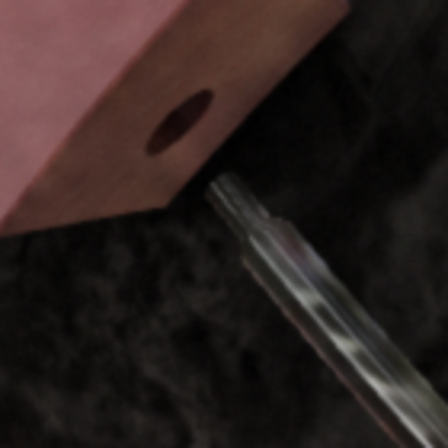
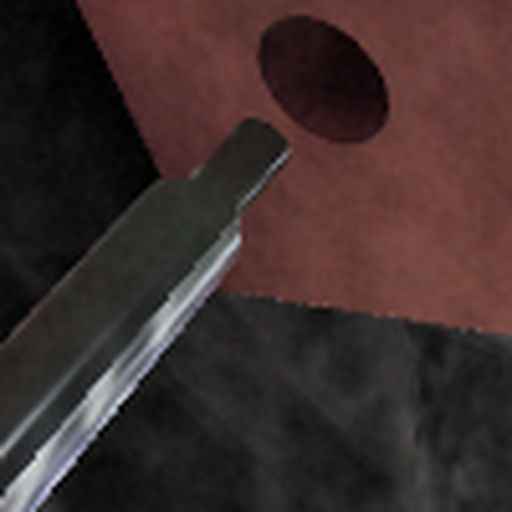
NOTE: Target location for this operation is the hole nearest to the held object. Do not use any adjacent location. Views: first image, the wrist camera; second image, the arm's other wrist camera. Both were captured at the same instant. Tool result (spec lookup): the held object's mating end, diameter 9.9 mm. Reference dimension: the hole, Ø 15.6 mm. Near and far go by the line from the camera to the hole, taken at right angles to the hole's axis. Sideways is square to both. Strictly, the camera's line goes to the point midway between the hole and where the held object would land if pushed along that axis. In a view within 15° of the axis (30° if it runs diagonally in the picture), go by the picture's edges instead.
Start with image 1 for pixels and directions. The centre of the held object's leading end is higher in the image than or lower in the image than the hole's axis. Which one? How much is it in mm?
lower, 2.0 mm
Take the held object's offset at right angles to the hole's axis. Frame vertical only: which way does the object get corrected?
Toward the top
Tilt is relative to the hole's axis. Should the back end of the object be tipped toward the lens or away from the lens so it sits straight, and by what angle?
Away from the lens, 6°
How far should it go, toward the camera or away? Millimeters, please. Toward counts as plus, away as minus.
-1.7 mm
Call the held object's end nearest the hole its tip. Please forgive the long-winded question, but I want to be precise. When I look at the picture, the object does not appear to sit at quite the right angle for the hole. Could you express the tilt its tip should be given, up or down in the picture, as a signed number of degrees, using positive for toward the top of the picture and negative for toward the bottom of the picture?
-4°
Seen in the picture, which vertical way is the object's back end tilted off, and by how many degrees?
Down, 4°
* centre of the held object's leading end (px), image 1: (219, 183)
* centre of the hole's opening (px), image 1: (179, 122)
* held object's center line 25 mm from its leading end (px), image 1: (312, 297)
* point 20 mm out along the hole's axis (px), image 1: (256, 206)
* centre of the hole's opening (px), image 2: (321, 81)
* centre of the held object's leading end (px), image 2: (261, 144)
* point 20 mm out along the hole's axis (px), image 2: (207, 199)
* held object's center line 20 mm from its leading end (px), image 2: (149, 273)
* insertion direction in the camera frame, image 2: [0.58, -0.60, 0.55]
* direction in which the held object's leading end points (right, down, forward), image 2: [0.50, -0.57, 0.65]
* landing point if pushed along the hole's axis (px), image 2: (334, 70)
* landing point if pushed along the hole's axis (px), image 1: (169, 128)
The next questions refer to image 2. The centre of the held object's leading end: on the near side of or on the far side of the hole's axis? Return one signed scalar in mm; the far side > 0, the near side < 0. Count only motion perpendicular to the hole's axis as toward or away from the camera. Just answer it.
-2.6
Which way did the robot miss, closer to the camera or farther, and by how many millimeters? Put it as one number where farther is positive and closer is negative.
-2.6 mm
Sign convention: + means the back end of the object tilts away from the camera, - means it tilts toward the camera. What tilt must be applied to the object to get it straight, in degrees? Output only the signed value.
+7
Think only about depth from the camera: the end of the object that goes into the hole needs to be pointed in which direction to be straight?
Toward the camera
